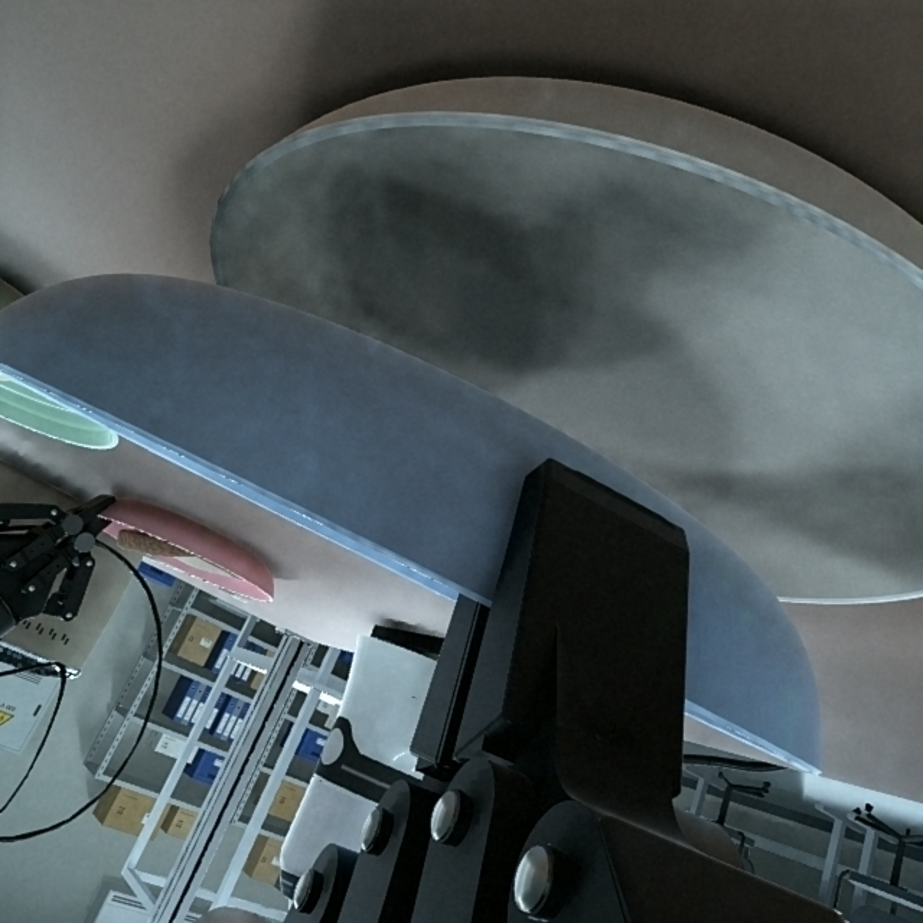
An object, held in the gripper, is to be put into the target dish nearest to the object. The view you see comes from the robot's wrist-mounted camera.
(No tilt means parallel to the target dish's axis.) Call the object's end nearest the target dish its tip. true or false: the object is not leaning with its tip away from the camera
true
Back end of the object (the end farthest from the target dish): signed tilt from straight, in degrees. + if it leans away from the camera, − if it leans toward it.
10°
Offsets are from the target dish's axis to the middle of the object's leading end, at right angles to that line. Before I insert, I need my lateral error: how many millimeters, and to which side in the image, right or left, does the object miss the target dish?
28.2 mm, left
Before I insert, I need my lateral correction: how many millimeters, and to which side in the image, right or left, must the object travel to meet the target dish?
28.2 mm, right
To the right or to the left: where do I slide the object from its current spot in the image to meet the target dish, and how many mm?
To the right, 28.2 mm
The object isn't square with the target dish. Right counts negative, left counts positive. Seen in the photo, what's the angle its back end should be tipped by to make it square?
-3°
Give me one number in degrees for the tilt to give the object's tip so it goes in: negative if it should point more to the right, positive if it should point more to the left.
+3°
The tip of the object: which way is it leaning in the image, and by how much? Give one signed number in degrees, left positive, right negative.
-3°
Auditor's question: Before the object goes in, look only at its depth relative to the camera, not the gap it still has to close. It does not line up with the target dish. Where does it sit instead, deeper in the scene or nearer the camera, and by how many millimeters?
Nearer the camera, 1.6 mm
